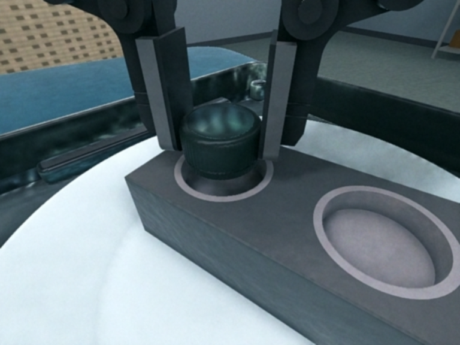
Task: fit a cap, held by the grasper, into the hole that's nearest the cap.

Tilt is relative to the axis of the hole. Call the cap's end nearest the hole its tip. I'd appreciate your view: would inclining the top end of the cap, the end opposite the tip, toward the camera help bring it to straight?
No

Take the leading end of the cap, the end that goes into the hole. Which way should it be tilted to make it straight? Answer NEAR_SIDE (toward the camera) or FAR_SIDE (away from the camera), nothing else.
NEAR_SIDE
